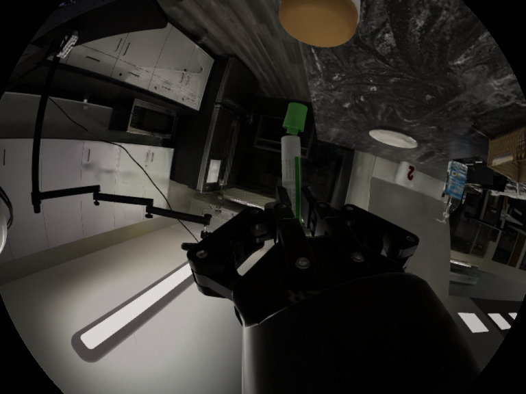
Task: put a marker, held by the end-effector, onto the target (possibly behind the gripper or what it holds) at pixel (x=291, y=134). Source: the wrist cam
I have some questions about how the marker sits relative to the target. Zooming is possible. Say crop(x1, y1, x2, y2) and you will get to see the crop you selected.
crop(240, 110, 340, 210)
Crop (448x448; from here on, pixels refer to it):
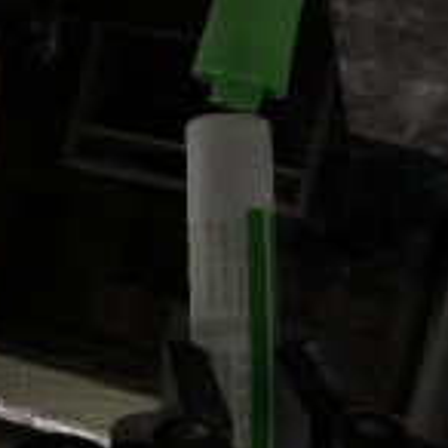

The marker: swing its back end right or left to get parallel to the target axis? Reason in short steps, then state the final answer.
Leading end at (228, 123)
50 mm back along its center line: (235, 372)
If it were straight, that would be at (169, 362)
The difference has a component of 64.4 px right
At about 4.99 px/mm, that's 64.4 / 4.99 = 12.9 mm
Its back end leans asin(12.9 / 50) = 15° that way, so its leading end points left
=> Left

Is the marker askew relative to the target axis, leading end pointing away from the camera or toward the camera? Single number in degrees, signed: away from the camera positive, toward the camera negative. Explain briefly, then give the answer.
If it were straight, the marker would be seen about 82° from end-on
It's seen about 75° from end-on
Its back end leans 82 - 75 = 7° toward the camera, so its leading end points away from the camera
=> 7
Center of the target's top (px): (232, 107)
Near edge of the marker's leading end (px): (229, 111)
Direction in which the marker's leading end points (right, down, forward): [-0.02, -1.00, -0.03]
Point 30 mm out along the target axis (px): (197, 255)
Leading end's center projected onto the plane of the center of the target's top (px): (230, 111)
